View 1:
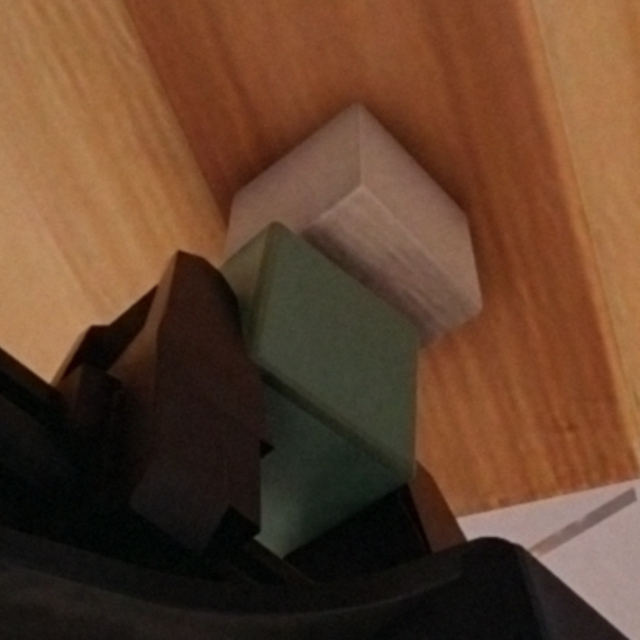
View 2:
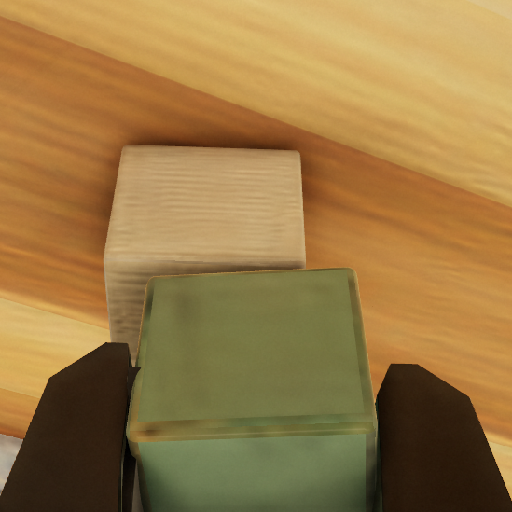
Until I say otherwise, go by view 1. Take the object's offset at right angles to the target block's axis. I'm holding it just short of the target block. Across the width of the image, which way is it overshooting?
To the left.
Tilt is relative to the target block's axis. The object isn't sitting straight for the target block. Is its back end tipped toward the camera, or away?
Away
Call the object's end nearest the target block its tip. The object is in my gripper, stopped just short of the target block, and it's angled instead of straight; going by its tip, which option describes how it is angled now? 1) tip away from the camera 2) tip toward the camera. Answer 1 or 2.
2
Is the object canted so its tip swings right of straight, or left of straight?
Right
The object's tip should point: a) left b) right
a
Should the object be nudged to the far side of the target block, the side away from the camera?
Yes
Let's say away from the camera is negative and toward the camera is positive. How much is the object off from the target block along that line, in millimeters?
+1.7 mm
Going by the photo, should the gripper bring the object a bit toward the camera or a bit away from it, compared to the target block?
A bit away from the camera, 1.7 mm.
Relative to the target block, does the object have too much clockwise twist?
No.
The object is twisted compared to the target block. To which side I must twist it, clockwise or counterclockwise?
Clockwise
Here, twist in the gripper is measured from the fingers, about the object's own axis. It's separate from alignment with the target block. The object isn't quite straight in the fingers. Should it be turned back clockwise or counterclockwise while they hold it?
It should be turned back clockwise, 6 degrees.
